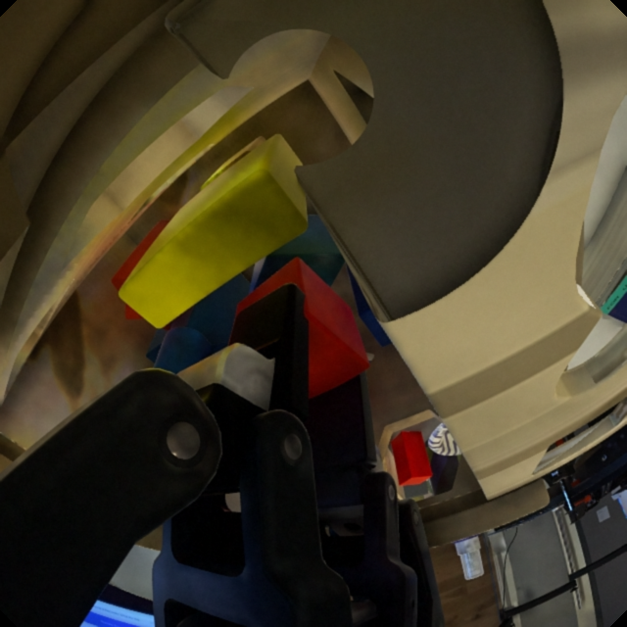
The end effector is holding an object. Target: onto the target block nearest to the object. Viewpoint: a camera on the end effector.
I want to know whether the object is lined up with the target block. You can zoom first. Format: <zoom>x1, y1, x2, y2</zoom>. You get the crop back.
<zoom>200, 190, 370, 360</zoom>
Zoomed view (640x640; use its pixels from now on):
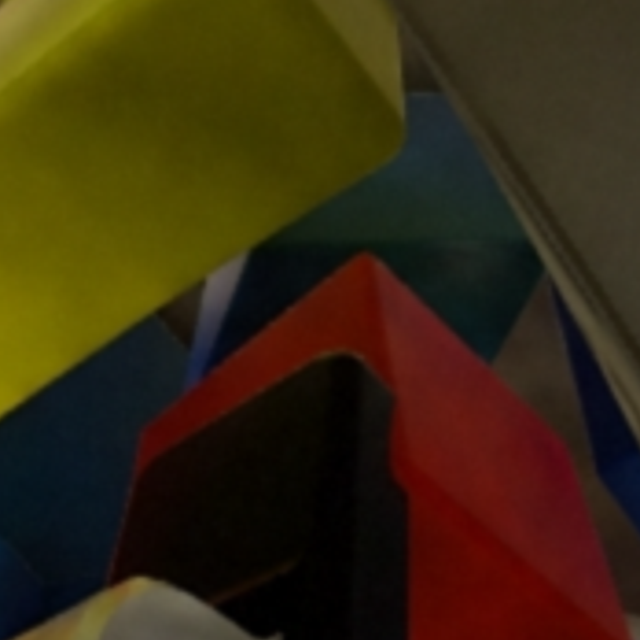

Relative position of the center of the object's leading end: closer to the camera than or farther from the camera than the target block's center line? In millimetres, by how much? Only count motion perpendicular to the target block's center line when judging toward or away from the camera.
0.3 mm closer

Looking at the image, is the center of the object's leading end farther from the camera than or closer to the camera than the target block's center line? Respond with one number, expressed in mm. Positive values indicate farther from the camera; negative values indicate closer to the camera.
-0.3
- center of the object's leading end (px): (352, 435)
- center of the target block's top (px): (353, 359)
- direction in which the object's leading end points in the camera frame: [-0.04, -0.66, 0.75]

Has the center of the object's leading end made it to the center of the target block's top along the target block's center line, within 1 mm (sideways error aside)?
no
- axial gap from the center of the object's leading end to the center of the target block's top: 12.9 mm
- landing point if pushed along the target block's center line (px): (352, 357)
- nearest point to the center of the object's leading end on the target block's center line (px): (353, 438)
